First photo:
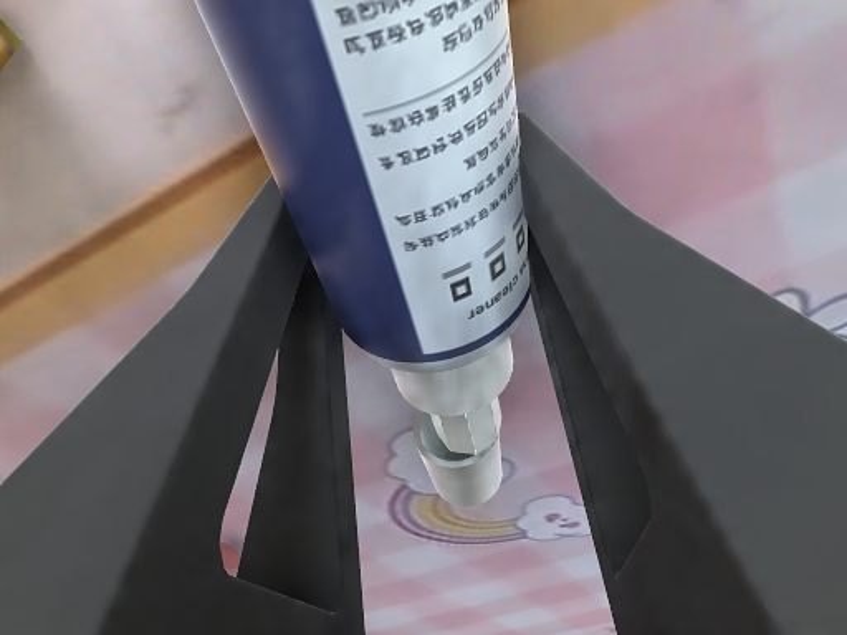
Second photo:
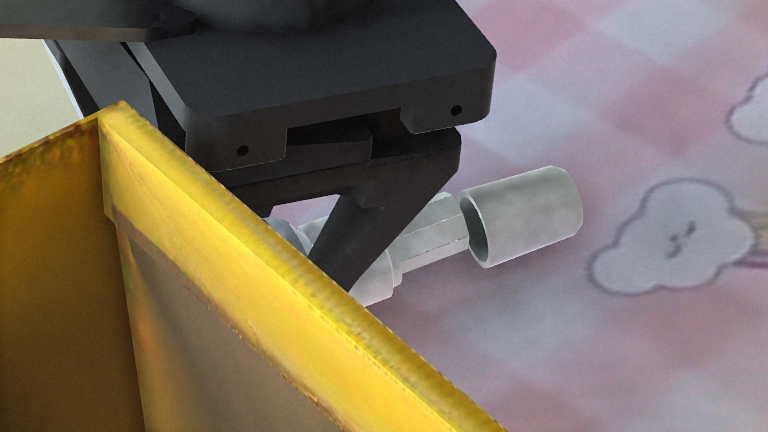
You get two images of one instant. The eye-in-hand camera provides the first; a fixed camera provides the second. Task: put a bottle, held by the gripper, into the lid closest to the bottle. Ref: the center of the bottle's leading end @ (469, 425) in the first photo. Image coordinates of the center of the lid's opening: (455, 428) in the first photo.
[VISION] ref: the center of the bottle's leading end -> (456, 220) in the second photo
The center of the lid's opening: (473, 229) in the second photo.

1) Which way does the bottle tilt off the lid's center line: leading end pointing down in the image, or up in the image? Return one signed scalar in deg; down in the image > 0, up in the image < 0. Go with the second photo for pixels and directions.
-2

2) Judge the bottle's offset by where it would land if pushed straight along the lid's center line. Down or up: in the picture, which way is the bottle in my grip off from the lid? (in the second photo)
up
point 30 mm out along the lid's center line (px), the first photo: (433, 344)
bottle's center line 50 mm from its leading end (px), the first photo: (423, 251)
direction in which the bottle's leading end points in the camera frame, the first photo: [0.19, 0.65, 0.73]
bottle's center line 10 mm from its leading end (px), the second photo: (416, 235)
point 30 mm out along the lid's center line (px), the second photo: (351, 270)
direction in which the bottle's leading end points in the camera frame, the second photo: [0.91, -0.33, 0.26]
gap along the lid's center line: 2.9 mm
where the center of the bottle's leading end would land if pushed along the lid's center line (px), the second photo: (467, 216)
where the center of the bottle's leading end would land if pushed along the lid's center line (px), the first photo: (470, 432)

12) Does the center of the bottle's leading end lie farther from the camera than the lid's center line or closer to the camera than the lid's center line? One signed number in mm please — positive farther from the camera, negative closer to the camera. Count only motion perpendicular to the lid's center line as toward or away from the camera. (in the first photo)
-1.8
